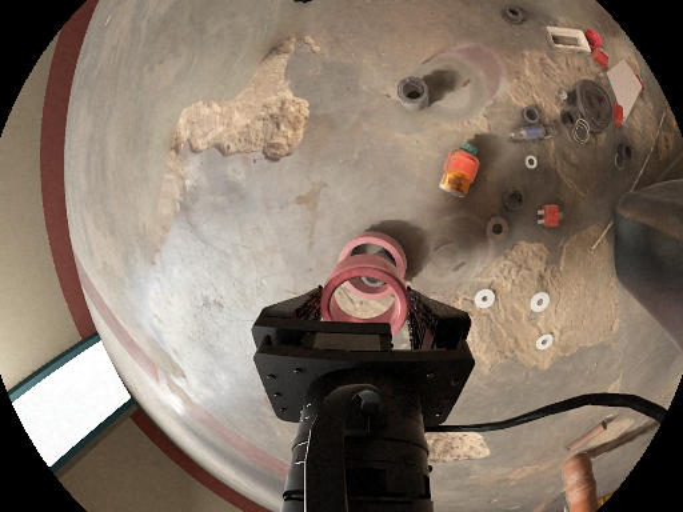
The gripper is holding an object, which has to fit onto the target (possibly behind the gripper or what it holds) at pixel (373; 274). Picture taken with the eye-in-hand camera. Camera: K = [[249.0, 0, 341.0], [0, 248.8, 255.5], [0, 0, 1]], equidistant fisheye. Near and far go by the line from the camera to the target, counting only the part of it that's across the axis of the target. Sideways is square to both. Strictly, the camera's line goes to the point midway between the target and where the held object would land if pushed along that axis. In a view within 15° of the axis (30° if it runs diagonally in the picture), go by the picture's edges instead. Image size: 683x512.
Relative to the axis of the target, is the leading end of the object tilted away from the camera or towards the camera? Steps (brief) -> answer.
Leading end at (364, 291)
20 mm back along its center line: (364, 303)
If it were straight, that would be at (358, 303)
The difference has a component of 2.3 px towards the camera
At about 1.05 px/mm, that's 2.3 / 1.05 = 2.2 mm
Its back end leans asin(2.2 / 20) = 6° that way, so its leading end points away from the camera
Answer: away
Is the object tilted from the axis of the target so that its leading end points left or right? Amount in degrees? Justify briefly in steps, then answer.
Leading end at (364, 291)
20 mm back along its center line: (364, 303)
If it were straight, that would be at (358, 303)
The difference has a component of 5.5 px right
At about 1.25 px/mm, that's 5.5 / 1.25 = 4.4 mm
Its back end leans asin(4.4 / 20) = 13° that way, so its leading end points left
Answer: 13° left
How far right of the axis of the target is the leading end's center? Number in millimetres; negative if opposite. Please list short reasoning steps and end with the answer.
Leading end at (364, 291), target at (373, 274)
Gap along the axis ≈ 38.2 mm
Pushed straight on, it lands at (374, 274)
Its miss has a component of 0.6 px right
Scale that way ≈ 1.0 px/mm
Offset = 0.6 / 1.0 = 0.6 mm
Answer: +0.6
